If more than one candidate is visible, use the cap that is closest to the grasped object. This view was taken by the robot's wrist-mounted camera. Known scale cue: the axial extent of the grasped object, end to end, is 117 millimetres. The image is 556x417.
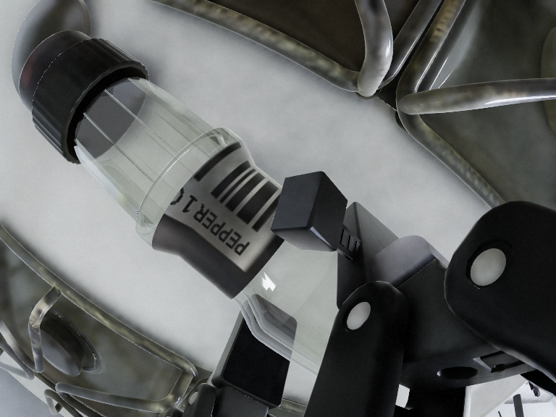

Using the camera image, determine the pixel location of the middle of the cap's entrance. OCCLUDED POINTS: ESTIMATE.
[108, 115]

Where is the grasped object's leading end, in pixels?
[116, 122]

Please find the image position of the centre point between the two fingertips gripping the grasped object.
[315, 271]

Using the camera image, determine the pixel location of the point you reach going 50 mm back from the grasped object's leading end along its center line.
[220, 213]

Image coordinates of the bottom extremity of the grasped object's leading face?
[84, 163]

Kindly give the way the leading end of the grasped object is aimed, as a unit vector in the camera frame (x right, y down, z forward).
[-0.78, -0.63, -0.02]

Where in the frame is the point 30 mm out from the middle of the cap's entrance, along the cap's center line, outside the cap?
[168, 163]

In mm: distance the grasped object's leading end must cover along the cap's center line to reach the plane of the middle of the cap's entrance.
4.7 mm

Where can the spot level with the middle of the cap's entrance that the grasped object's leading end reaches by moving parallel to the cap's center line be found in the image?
[108, 115]

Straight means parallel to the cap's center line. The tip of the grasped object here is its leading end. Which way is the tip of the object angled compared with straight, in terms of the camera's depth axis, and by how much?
Away from the camera, 8°

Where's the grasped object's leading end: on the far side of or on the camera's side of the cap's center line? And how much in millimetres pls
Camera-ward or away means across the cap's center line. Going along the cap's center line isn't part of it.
Camera's side, 0.3 mm
